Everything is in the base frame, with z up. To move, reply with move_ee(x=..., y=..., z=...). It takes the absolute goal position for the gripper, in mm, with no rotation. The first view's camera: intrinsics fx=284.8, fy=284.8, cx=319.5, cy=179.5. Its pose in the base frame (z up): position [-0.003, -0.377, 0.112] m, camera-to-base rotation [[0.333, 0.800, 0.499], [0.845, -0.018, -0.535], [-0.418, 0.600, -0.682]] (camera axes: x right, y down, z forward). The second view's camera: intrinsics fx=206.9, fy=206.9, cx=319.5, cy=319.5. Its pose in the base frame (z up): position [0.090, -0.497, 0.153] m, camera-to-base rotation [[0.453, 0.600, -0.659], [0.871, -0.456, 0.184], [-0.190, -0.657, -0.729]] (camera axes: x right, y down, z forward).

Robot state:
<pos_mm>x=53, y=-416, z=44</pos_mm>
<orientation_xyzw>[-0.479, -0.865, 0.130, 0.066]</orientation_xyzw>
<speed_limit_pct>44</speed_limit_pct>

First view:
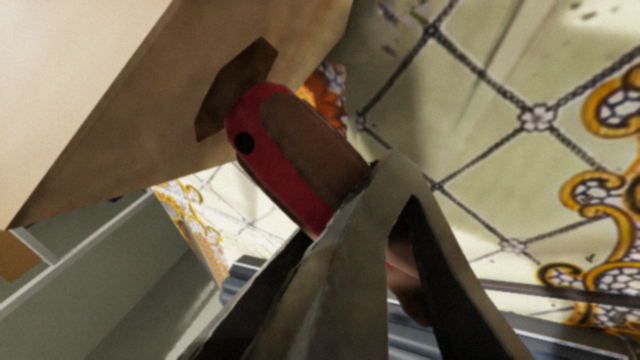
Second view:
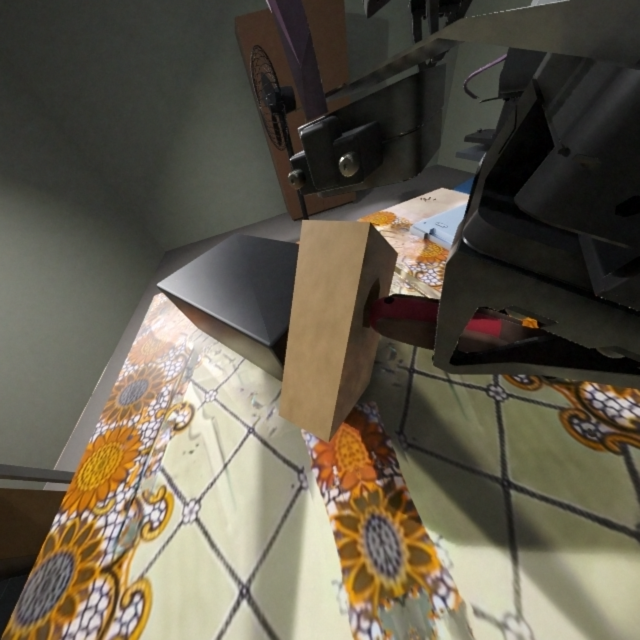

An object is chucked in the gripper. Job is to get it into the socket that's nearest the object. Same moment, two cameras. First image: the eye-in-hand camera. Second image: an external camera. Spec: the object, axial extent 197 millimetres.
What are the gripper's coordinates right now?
x=53, y=-416, z=44
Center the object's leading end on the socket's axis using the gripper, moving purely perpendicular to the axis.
move_ee(x=51, y=-413, z=47)
